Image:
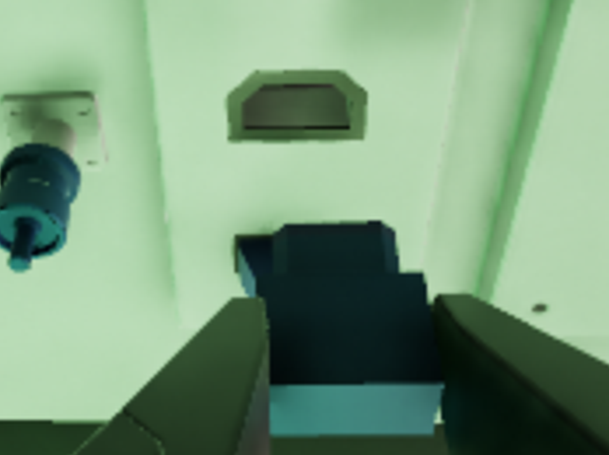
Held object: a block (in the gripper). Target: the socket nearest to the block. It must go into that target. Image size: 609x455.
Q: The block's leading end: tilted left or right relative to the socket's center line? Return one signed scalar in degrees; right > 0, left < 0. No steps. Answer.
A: 0

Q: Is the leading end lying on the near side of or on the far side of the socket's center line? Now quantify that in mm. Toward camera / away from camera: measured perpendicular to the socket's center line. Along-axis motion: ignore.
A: Near side, 3 mm

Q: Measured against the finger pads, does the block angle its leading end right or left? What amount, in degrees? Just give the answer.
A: Right, 1 degree

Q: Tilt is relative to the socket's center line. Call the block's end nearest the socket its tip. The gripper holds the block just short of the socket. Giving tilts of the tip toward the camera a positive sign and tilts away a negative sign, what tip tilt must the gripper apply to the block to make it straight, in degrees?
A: -3°

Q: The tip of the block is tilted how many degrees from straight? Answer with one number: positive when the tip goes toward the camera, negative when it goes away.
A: +3°

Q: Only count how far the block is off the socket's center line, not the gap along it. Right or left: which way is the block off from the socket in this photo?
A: It's off to the right.

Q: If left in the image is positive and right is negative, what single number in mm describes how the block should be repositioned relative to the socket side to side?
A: +4 mm

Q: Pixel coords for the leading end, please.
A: (333, 240)

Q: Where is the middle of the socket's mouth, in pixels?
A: (296, 107)

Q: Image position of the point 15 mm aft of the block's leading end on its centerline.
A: (341, 331)

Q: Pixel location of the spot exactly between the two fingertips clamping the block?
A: (331, 337)

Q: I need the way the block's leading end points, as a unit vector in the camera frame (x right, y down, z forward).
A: [0.04, -0.72, 0.70]

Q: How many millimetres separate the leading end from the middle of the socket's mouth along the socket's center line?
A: 33 mm

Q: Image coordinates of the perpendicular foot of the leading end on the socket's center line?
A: (307, 254)

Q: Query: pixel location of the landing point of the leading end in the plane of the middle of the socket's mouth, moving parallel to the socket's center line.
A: (318, 93)

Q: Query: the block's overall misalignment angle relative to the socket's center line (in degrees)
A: 3 degrees
